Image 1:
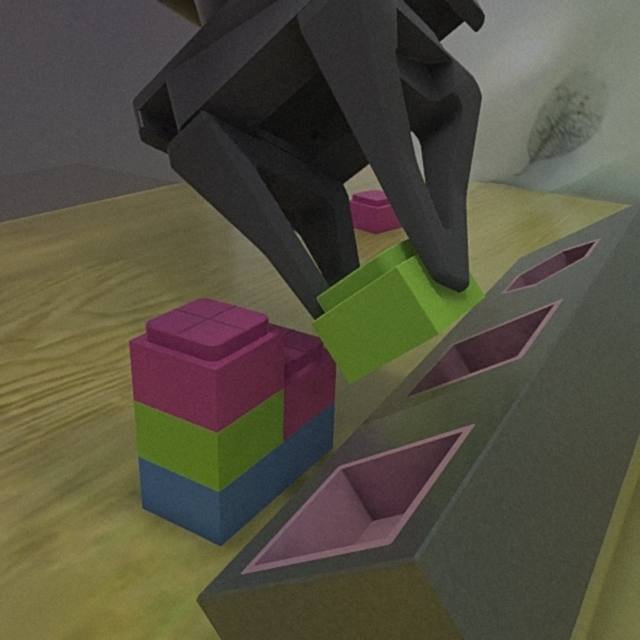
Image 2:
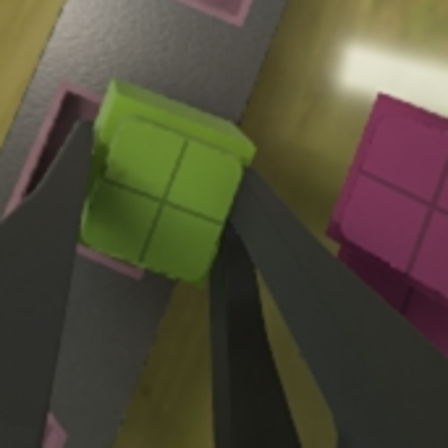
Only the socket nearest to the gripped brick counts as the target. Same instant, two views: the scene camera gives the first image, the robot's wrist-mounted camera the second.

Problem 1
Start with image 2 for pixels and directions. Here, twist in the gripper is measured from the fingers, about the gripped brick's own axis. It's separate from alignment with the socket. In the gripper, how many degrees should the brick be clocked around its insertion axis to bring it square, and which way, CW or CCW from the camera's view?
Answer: 9° CCW
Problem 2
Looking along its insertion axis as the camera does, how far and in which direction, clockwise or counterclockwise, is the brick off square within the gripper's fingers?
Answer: It's 9° clockwise off square in the fingers.
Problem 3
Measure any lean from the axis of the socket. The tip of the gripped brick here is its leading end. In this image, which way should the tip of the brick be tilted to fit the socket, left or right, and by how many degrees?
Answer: Right, 3 degrees
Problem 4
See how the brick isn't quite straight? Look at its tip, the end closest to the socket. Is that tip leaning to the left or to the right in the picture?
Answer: Left
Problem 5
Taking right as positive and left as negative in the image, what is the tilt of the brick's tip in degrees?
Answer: -3°
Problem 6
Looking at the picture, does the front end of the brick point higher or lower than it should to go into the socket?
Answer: higher
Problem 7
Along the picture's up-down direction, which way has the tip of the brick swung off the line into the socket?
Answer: Upward
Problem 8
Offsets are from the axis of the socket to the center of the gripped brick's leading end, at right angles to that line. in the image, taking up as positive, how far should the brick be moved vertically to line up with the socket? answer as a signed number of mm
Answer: -7.0 mm
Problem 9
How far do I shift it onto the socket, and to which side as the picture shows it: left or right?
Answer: 12.4 mm to the left
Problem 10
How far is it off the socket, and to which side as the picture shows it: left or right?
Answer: 12.4 mm to the right
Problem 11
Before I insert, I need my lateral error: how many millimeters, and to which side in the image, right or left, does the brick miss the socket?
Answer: 12.4 mm, right
